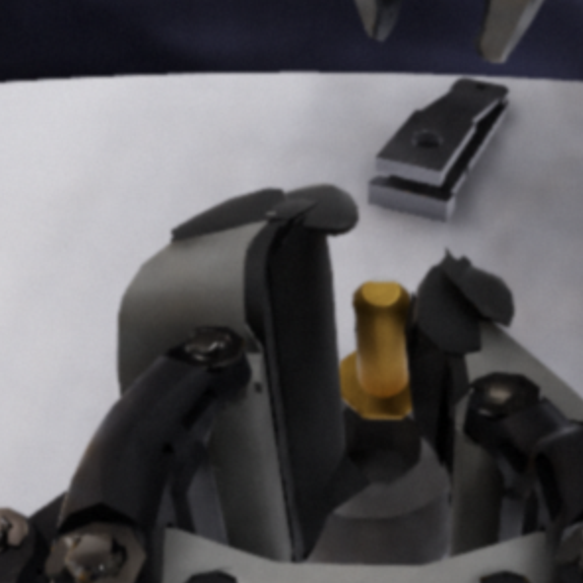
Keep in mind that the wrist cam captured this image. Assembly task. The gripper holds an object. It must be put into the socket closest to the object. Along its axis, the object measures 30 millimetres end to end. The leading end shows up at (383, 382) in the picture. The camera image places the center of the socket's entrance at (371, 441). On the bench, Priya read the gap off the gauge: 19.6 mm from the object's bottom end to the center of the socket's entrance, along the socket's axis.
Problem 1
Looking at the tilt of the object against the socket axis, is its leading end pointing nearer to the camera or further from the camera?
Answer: Further
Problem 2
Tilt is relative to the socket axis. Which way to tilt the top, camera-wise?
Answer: Away from the camera.
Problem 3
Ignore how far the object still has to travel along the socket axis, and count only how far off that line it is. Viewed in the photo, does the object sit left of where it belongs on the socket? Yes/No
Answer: No
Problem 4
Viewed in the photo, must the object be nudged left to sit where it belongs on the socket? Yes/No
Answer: Yes
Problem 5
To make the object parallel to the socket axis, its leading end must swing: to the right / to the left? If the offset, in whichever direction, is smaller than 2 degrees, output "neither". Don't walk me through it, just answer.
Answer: neither
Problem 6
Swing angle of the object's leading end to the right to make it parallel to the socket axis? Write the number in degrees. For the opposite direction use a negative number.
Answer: -1
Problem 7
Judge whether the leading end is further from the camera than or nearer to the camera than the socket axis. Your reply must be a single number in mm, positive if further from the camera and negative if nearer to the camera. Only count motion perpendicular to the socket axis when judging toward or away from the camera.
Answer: 0.2
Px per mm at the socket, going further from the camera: 3.5
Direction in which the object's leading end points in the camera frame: [-0.02, 0.64, 0.77]
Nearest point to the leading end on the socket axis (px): (370, 383)
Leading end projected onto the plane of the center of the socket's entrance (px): (383, 441)
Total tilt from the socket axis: 10 degrees
